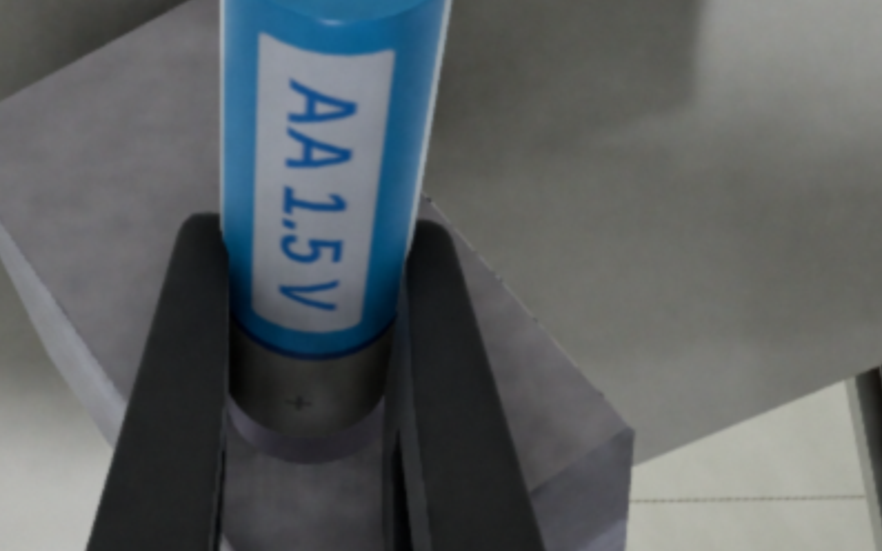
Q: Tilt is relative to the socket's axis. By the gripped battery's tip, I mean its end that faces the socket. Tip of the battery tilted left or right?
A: Left

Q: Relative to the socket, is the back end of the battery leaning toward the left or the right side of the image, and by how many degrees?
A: Toward the right side, 10 degrees

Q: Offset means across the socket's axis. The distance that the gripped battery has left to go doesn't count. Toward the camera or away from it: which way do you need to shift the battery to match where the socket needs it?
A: Away

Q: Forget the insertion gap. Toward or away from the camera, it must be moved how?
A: Away from the camera

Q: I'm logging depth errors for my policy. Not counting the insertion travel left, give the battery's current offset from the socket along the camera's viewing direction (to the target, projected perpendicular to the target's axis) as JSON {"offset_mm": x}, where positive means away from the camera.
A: {"offset_mm": -1.9}

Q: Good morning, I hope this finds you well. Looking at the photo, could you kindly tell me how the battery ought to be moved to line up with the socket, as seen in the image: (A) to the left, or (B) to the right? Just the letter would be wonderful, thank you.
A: B

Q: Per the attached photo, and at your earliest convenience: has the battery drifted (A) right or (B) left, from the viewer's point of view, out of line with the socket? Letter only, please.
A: B
